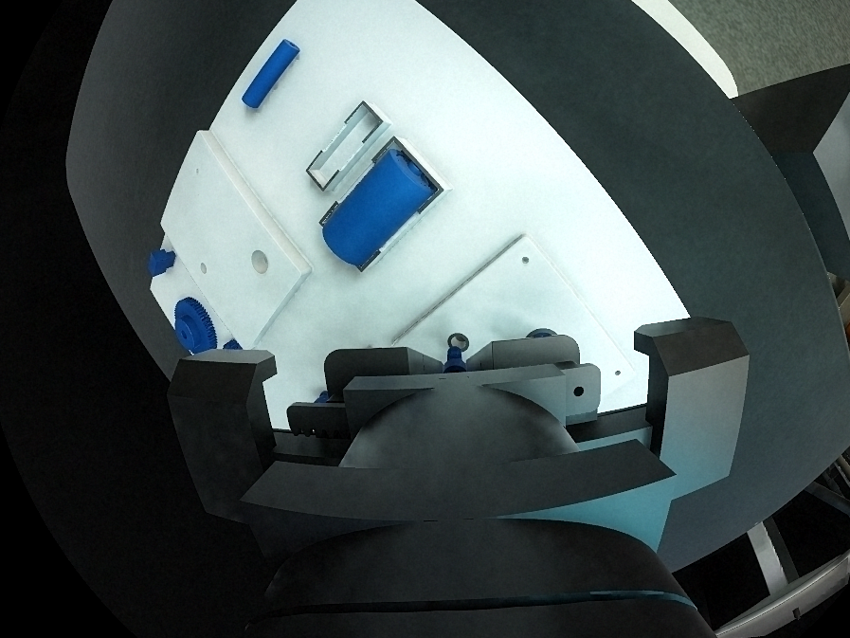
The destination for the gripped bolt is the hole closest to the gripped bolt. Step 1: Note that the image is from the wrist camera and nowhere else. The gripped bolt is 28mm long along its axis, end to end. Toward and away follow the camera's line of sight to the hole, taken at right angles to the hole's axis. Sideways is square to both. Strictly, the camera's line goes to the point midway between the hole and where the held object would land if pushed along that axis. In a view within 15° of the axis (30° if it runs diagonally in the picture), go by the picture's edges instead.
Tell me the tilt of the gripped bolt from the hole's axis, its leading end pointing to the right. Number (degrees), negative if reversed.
-10
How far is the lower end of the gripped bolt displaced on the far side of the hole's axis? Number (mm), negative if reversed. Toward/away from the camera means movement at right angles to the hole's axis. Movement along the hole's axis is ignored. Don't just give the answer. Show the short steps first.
Leading end at (454, 352), hole at (458, 342)
Gap along the axis ≈ 7.3 mm
Pushed straight in, it lands at (456, 346)
Its miss has a component of 4.0 px further from the camera
Scale that way ≈ 1.45 px/mm
Offset = 4.0 / 1.45 = 2.8 mm
=> +2.8
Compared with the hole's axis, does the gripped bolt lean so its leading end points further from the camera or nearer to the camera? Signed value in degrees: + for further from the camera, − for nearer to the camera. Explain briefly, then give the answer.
Leading end at (454, 352)
20 mm back along its center line: (455, 368)
If it were straight, that would be at (446, 371)
The difference has a component of 4.9 px nearer to the camera
At about 1.55 px/mm, that's 4.9 / 1.55 = 3.2 mm
Its tail end leans asin(3.2 / 20) = 9° that way, so its leading end points further from the camera
=> +9
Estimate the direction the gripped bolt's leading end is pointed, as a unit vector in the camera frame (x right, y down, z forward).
[-0.05, -0.21, 0.98]
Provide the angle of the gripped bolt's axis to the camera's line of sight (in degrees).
25 deg
